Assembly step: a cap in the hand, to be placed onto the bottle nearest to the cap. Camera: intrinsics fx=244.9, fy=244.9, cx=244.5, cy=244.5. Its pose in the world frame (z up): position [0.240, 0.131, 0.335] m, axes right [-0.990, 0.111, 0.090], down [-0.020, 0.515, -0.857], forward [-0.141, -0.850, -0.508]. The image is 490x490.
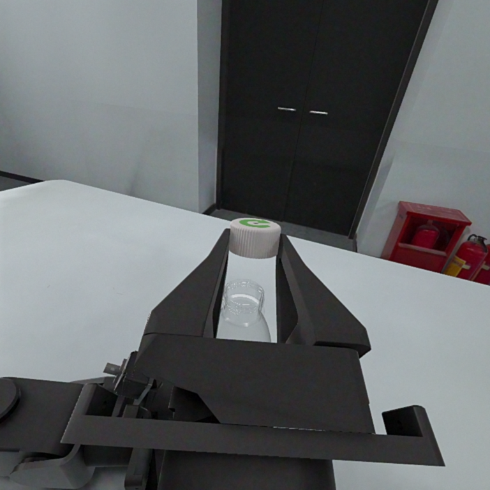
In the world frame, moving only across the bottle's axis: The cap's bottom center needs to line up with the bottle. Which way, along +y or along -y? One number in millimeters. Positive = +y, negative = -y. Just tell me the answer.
4
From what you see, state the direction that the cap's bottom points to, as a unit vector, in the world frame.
[0.03, 0.21, -0.98]
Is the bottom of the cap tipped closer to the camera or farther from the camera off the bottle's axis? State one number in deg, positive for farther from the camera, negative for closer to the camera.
-12
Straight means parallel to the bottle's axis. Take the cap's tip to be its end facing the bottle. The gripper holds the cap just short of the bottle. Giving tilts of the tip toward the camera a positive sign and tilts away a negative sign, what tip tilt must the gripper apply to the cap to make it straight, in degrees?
-12°
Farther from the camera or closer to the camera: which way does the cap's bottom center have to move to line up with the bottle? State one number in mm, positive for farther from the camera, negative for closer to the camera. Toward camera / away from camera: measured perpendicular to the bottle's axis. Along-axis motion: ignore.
-4
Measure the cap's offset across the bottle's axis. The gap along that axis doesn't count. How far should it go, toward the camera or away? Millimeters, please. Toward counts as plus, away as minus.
+4 mm
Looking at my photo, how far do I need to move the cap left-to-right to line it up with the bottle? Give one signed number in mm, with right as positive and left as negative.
-3 mm
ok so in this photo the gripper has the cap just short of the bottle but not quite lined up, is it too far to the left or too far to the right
too far to the right
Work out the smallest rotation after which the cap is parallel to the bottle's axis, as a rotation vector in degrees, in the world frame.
[-12, 2, 0]
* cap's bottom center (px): (252, 249)
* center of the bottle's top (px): (244, 291)
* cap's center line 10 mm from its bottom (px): (254, 234)
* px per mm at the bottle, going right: 1.5
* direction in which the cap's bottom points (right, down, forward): [-0.09, 0.95, 0.31]
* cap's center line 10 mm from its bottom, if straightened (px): (254, 235)
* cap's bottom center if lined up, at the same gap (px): (248, 252)
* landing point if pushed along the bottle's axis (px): (248, 287)
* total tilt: 12°
